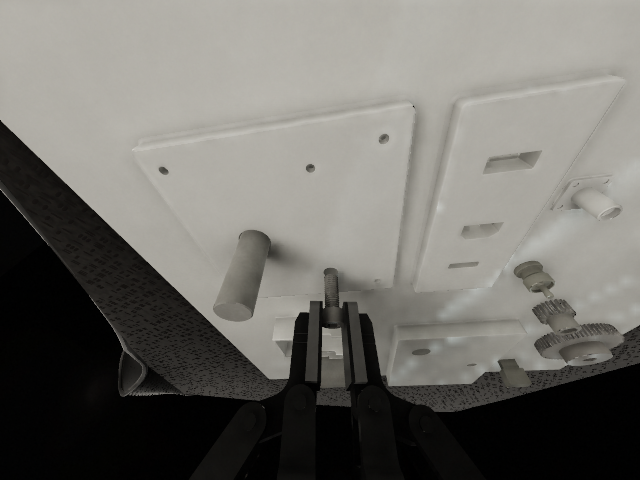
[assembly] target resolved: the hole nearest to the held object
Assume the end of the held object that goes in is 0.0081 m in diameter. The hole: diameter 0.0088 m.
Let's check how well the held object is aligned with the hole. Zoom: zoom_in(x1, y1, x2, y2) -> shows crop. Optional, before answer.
zoom_in(270, 240, 370, 340)
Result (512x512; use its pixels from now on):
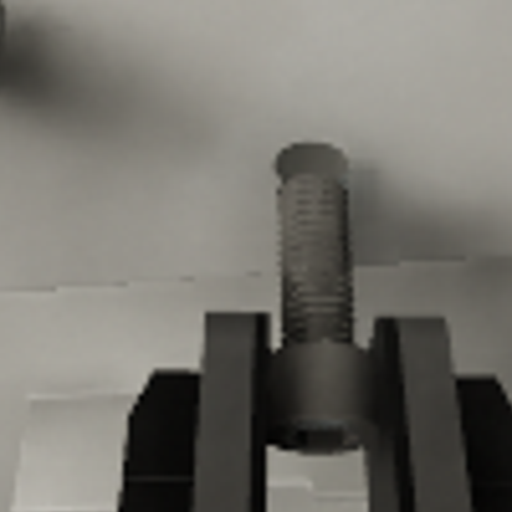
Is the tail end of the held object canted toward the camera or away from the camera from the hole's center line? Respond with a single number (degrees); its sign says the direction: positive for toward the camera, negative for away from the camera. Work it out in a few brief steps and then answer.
If it were straight, the held object would be seen about 53° from end-on
It's seen about 63° from end-on
Its tail end leans 63 - 53 = 10° away from the camera, so its leading end points toward the camera
Answer: -10
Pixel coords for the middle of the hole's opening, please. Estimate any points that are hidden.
(311, 165)
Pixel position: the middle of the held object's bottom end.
(312, 190)
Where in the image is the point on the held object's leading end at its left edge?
(277, 191)
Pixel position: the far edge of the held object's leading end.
(313, 206)
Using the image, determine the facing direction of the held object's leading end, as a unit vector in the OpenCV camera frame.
[0.00, -0.80, 0.60]
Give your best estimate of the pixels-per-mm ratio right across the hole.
8.2
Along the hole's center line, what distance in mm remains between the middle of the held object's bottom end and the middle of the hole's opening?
5.1 mm
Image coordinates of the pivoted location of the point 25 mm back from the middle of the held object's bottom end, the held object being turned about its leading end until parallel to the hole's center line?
(319, 389)
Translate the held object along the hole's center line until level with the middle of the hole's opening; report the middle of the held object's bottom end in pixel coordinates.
(311, 155)
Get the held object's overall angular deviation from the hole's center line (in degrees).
9 degrees
